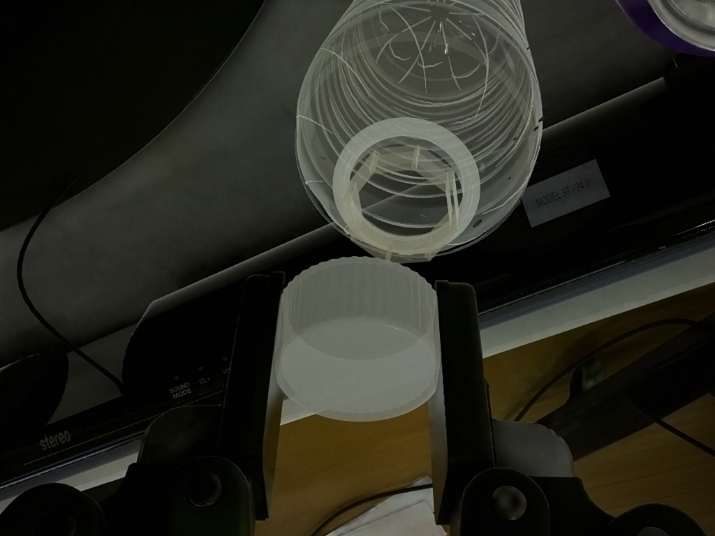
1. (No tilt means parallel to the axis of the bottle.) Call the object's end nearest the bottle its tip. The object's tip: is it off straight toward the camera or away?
Toward, by 13°.
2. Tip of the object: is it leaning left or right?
Left.
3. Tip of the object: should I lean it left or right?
Right.
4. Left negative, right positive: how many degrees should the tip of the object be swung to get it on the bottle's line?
9°
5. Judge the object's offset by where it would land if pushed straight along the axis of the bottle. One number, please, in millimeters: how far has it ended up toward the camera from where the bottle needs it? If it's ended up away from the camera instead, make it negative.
-7.2 mm
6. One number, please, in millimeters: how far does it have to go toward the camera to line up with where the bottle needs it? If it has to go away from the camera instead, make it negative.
+7.2 mm
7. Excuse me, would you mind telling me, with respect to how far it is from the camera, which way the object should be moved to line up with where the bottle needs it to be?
Nearer the camera
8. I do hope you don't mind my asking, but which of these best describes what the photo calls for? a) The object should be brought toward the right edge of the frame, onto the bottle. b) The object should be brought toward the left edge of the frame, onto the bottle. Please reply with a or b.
a
